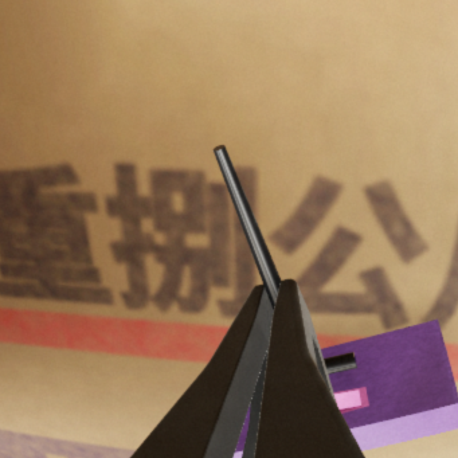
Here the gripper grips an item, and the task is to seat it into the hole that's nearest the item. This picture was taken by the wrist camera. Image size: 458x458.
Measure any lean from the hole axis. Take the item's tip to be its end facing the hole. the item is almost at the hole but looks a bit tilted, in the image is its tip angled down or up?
its tip is angled down.

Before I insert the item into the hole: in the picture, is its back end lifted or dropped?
Lifted
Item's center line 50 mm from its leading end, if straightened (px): (244, 273)
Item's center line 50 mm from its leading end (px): (252, 232)
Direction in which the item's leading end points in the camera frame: [0.30, 0.74, 0.61]
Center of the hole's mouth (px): (316, 407)

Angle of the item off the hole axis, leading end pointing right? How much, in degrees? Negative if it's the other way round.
-0.9
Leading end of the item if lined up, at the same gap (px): (293, 374)
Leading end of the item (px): (309, 376)

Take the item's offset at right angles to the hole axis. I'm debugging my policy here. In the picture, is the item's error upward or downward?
Downward

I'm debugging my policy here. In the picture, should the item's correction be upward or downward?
Upward
